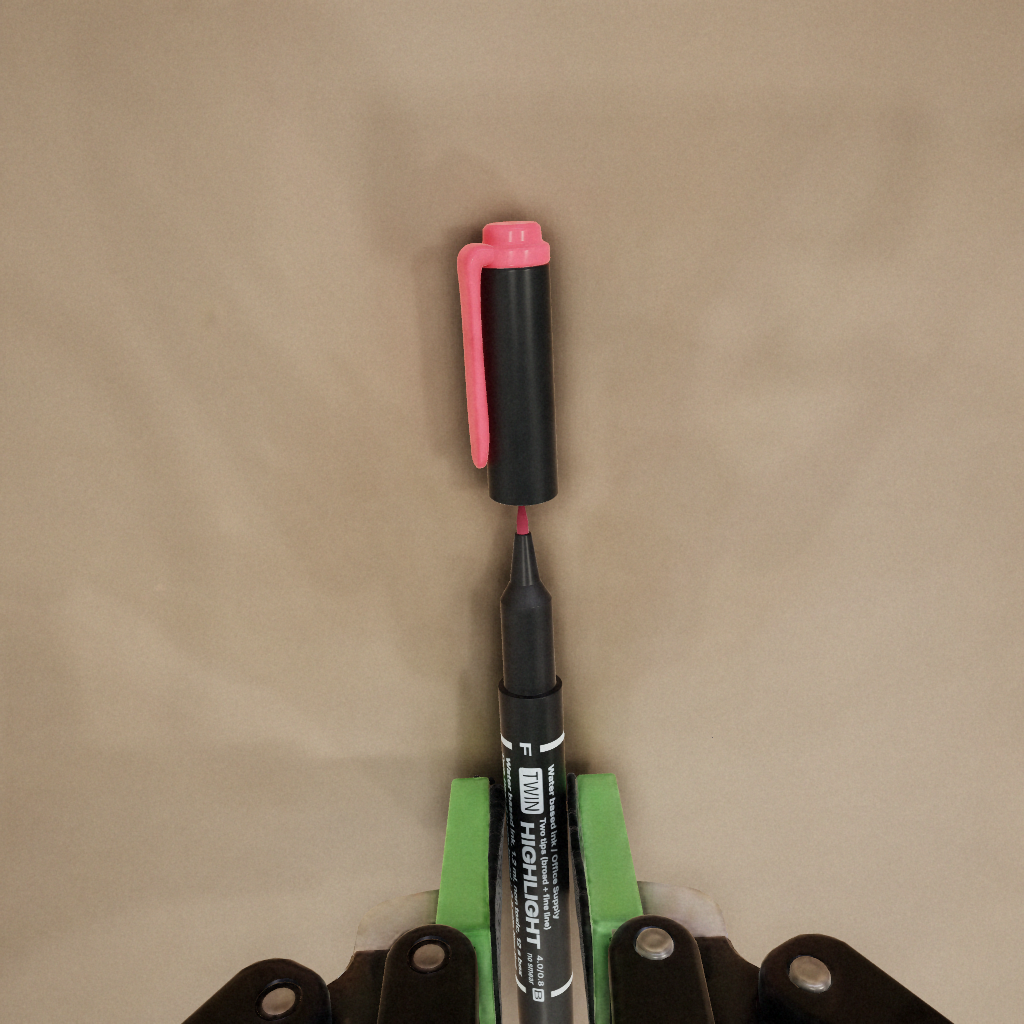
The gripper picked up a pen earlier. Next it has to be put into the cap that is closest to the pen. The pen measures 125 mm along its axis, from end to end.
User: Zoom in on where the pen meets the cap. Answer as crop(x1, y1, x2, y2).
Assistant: crop(360, 420, 630, 690)
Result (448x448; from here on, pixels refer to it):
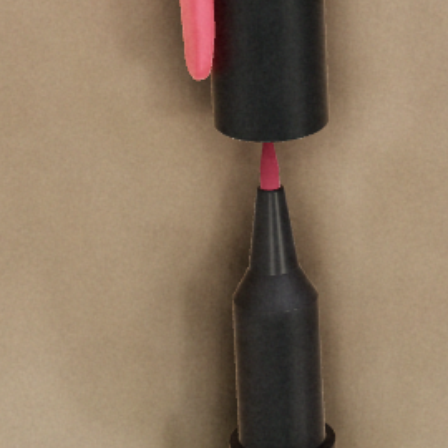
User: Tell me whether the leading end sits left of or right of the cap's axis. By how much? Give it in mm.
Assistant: 0.4 mm left
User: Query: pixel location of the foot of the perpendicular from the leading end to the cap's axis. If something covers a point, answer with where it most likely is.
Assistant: (272, 145)
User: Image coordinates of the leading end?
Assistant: (267, 136)
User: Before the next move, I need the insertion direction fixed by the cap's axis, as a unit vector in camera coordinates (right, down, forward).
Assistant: [-0.05, -0.93, -0.37]
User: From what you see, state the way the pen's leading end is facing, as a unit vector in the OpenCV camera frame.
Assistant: [-0.05, -0.96, -0.28]
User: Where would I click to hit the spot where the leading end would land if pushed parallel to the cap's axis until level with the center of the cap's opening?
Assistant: (266, 112)
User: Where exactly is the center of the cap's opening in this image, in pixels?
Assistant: (271, 121)
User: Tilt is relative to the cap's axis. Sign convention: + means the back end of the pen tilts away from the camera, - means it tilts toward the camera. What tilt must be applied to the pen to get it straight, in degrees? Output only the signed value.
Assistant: +6
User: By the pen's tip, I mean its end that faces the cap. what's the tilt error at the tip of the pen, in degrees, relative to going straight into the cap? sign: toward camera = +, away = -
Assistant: -6°
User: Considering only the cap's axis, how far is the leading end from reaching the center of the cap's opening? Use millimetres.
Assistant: 2.4 mm
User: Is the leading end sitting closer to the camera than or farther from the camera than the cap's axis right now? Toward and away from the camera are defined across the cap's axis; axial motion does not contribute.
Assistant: farther
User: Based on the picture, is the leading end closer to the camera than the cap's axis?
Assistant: no
